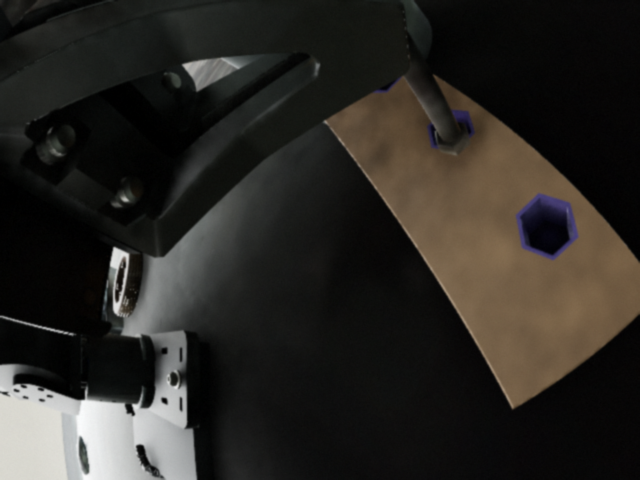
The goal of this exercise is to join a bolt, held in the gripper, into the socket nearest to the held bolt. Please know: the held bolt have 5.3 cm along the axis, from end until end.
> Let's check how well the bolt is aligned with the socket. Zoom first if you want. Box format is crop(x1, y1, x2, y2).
crop(370, 40, 570, 240)
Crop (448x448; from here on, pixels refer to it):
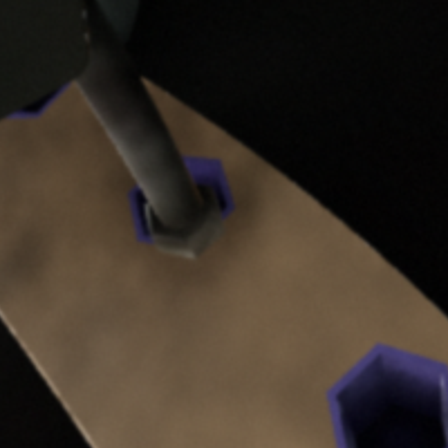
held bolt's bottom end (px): (190, 228)
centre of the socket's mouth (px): (179, 200)
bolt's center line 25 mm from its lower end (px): (108, 79)
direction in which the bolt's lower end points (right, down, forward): [0.60, 0.29, 0.74]
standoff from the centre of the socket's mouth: 3 mm
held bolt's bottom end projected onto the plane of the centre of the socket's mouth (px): (199, 241)
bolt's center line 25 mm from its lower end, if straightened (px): (83, 95)
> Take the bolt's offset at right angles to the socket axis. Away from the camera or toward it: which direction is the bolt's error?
Toward the camera.
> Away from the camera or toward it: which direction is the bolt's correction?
Away from the camera.
